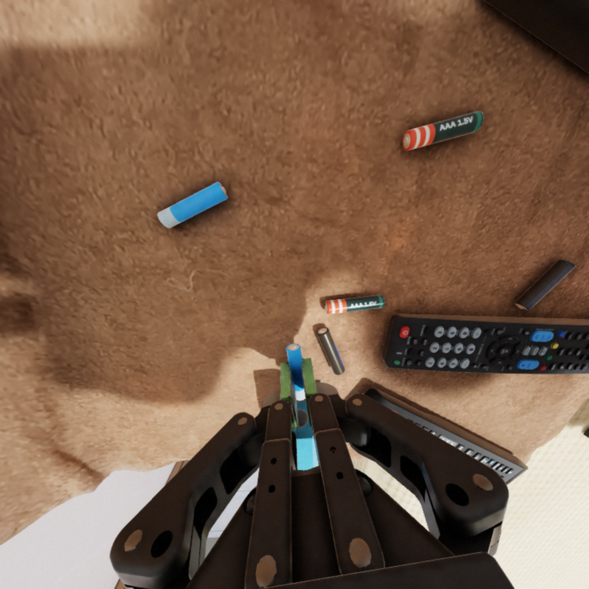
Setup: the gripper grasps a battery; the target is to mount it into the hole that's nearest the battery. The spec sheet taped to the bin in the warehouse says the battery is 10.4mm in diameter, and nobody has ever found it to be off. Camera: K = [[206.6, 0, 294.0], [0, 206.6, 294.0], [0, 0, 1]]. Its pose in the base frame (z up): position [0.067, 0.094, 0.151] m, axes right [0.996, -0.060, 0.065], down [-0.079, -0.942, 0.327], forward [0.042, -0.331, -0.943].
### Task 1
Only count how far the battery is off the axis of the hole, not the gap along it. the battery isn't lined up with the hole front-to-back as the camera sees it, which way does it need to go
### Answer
forward, toward the camera
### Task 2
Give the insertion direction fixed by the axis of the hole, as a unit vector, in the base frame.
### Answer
[0.00, -1.00, 0.00]
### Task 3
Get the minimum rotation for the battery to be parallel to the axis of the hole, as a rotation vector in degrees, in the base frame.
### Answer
[2, 0, -4]
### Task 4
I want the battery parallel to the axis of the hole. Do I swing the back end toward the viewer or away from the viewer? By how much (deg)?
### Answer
toward, 2°
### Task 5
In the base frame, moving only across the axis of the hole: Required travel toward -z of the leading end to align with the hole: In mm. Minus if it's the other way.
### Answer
-10.2
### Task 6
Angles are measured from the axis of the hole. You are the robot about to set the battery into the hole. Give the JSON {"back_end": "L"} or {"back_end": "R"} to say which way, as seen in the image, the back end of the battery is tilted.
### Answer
{"back_end": "L"}
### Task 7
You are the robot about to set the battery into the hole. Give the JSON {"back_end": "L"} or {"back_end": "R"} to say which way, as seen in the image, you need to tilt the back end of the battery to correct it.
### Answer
{"back_end": "R"}
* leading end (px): (300, 395)
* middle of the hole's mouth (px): (298, 418)
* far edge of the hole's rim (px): (297, 410)
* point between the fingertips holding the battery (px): (297, 372)
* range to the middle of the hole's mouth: 17.9 cm
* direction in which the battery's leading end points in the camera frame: [0.13, 0.94, 0.30]
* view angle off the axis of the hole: 40°
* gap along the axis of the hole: 10.8 mm
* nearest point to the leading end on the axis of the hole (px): (297, 407)
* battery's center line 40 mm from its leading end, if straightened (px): (297, 351)
